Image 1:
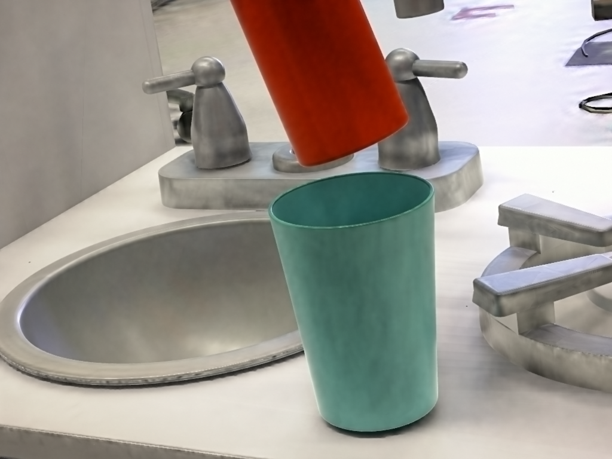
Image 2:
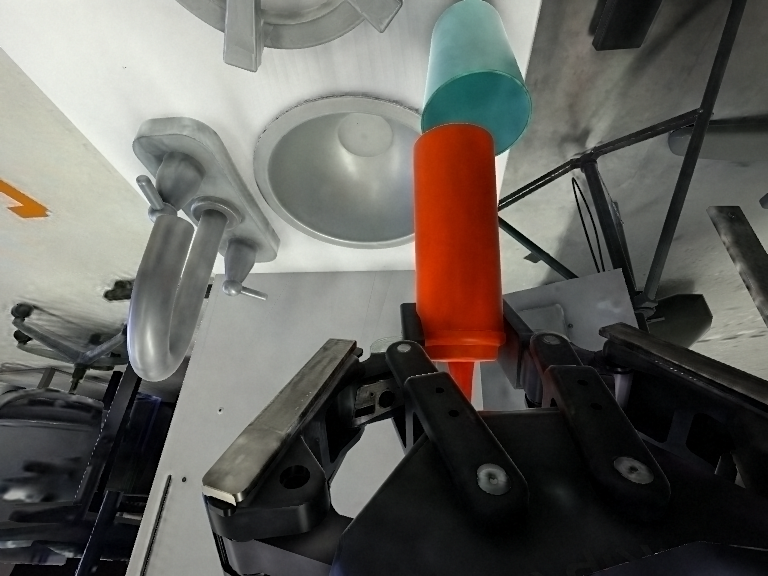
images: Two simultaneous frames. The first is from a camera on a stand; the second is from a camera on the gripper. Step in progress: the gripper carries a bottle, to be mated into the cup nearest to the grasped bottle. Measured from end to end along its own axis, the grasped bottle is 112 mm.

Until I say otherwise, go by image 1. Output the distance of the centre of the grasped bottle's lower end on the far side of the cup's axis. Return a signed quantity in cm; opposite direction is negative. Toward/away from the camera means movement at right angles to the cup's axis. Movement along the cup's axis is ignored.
+0.99
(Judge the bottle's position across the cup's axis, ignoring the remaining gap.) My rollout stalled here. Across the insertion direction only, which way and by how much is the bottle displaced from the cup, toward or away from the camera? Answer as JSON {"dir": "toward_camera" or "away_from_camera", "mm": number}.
{"dir": "away_from_camera", "mm": 9.9}
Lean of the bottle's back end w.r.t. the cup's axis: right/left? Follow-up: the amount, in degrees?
15.2° left
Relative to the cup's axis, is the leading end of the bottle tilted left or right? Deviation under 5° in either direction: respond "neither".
Right
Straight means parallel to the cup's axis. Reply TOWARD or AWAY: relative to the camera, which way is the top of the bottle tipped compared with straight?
AWAY
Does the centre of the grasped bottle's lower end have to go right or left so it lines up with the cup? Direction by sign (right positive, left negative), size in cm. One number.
-0.35
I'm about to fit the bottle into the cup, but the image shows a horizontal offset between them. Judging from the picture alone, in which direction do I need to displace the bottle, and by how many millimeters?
Left, 3.5 mm.
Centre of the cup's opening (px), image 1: (350, 198)
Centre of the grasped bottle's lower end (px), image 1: (355, 143)
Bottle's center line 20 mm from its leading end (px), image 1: (328, 81)
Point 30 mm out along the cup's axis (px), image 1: (337, 98)
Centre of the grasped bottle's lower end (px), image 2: (452, 146)
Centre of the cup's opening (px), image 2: (474, 122)
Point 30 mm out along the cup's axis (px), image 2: (479, 170)
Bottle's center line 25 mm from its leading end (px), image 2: (454, 199)
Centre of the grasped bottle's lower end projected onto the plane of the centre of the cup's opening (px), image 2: (451, 125)
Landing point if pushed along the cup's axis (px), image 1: (360, 186)
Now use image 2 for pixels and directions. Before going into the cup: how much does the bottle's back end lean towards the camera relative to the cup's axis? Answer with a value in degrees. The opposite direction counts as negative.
-16.7
